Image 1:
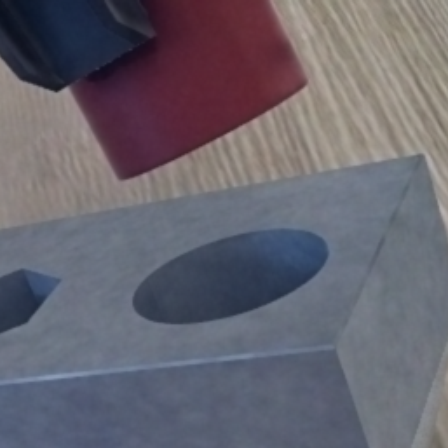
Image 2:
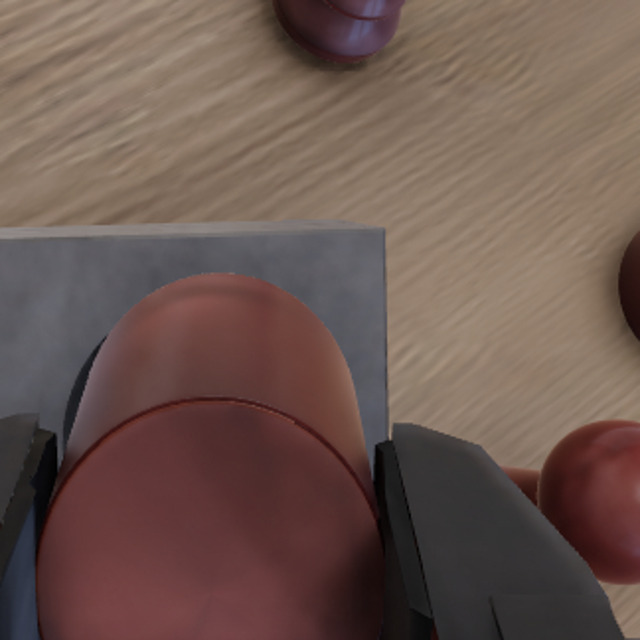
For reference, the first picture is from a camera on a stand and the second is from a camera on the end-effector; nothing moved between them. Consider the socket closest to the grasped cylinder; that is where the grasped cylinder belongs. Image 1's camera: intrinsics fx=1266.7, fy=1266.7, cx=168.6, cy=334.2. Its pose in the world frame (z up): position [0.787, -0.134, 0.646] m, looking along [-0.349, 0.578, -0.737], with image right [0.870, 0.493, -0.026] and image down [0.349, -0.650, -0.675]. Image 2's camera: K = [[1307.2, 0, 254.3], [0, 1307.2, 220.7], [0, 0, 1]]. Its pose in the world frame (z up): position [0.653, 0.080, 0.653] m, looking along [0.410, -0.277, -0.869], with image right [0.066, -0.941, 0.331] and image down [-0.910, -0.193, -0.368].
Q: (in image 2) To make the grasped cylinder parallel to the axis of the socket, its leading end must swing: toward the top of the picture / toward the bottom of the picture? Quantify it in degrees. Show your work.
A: Leading end at (220, 425)
30 mm back along its center line: (218, 540)
If it were straight, that would be at (255, 480)
The difference has a component of 61.0 px toward the bottom of the picture
At about 9.27 px/mm, that's 61.0 / 9.27 = 6.6 mm
Its tail end leans asin(6.6 / 30) = 13° that way, so its leading end points toward the top of the picture
Answer: Down, 13 deg
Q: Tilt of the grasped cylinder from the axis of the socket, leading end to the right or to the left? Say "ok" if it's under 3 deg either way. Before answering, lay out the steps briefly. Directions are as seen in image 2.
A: Leading end at (220, 425)
30 mm back along its center line: (218, 540)
If it were straight, that would be at (255, 480)
The difference has a component of 35.9 px to the left
At about 9.29 px/mm, that's 35.9 / 9.29 = 3.9 mm
Its tail end leans asin(3.9 / 30) = 7° that way, so its leading end points to the right
Answer: Right
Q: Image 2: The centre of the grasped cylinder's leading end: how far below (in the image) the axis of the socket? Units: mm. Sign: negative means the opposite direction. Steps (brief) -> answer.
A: Leading end at (220, 425), socket at (183, 441)
Gap along the axis ≈ 30.9 mm
Pushed straight in, it lands at (194, 385)
Its miss has a component of 55.2 px toward the top of the picture
Scale that way ≈ 6.51 px/mm
Offset = 55.2 / 6.51 = 8.5 mm
Answer: -8.5
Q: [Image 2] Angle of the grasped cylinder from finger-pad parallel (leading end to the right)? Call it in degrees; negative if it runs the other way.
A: -1
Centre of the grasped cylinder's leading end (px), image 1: (213, 133)
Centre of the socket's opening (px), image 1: (228, 274)
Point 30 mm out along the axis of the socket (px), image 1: (178, 141)
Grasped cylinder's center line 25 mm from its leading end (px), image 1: (150, 12)
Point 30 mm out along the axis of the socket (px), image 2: (206, 489)
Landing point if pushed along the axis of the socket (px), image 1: (263, 274)
